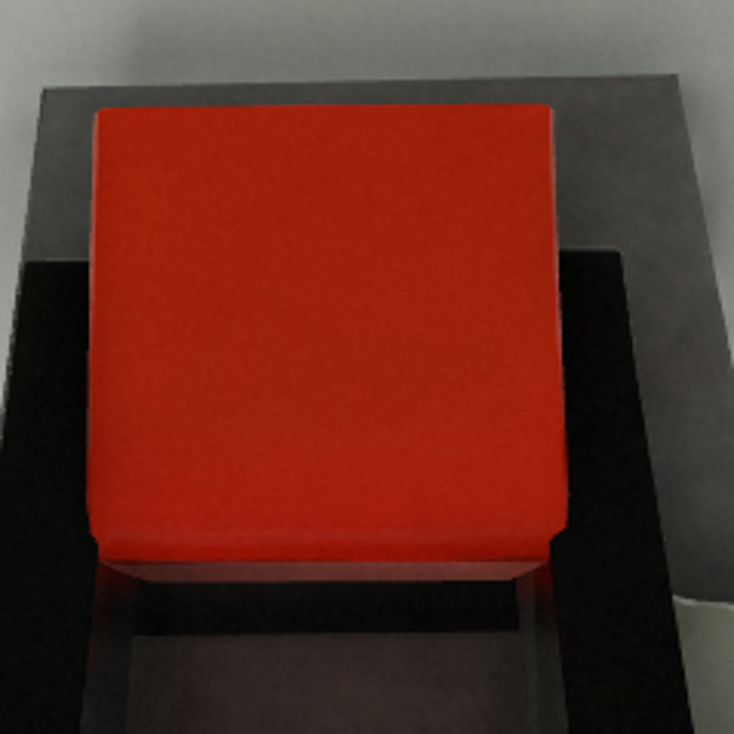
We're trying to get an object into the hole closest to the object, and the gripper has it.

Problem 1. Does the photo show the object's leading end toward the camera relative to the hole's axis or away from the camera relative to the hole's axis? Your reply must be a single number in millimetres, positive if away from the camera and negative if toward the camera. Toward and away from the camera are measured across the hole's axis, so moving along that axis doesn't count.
-0.6

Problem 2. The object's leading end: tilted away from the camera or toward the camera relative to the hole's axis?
away

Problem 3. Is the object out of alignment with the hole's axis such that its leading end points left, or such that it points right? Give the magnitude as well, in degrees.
left, 0.3°

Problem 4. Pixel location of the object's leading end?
(326, 390)

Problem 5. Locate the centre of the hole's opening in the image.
(324, 432)

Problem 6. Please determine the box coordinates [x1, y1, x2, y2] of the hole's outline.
[87, 257, 566, 636]

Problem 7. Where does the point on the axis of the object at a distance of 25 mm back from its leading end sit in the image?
(327, 336)

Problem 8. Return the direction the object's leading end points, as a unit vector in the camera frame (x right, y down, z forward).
[0.02, 0.27, 0.96]

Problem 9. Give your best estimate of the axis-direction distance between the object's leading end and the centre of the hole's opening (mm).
7.2 mm

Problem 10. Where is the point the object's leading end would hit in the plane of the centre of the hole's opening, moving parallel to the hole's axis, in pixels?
(327, 439)

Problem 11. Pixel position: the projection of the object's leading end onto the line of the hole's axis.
(322, 383)
